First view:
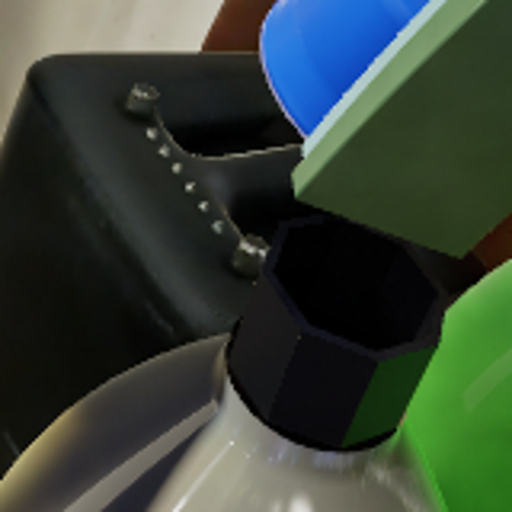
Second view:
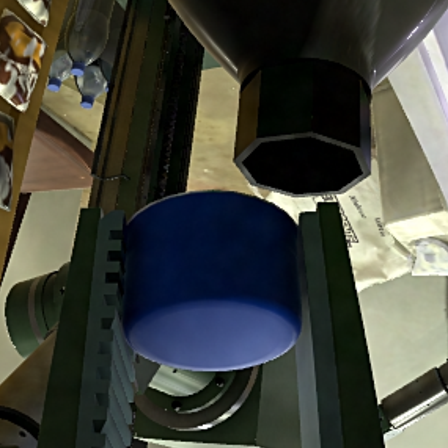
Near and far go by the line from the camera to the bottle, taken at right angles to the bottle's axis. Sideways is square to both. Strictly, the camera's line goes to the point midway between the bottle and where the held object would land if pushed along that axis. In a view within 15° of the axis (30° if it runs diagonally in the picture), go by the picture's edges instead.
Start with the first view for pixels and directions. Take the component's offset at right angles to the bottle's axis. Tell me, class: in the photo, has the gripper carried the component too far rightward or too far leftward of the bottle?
It has carried it too far leftward.
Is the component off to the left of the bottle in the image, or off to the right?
It's off to the left.
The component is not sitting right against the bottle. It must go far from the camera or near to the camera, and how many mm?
Near to the camera, by 12 mm.
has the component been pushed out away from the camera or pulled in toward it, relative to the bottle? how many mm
pushed out away from the camera, 12 mm
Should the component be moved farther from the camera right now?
No
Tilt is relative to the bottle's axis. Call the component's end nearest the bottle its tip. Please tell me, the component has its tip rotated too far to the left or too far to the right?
Too far to the left.
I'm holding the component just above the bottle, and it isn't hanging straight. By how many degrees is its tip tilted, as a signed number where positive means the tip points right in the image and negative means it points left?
-14°
